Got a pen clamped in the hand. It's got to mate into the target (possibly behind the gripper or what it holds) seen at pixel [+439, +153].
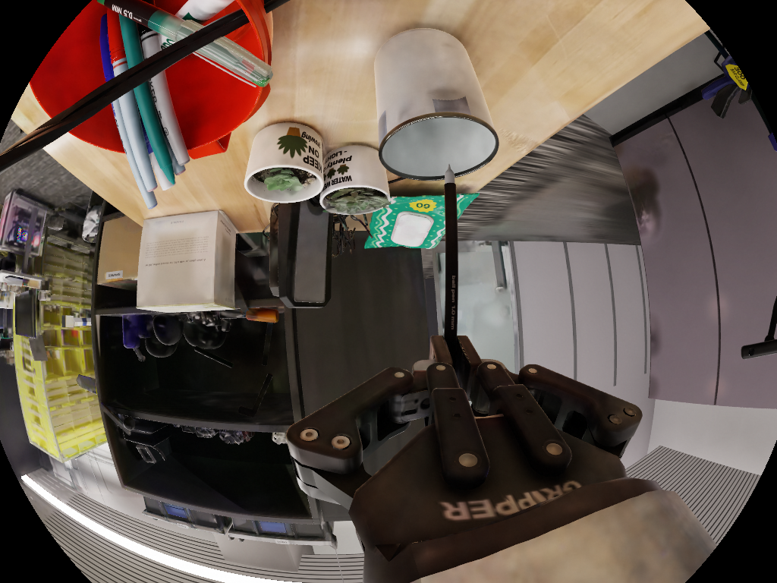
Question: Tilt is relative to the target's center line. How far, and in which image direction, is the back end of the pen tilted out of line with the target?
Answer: 6° to the left

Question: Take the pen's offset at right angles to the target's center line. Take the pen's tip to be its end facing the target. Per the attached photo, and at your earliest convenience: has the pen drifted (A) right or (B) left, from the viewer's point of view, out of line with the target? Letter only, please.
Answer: A

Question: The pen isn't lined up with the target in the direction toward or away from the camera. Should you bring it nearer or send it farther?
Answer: Nearer

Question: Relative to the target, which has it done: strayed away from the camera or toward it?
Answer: away

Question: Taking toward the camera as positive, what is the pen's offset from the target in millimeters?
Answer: -7.9 mm
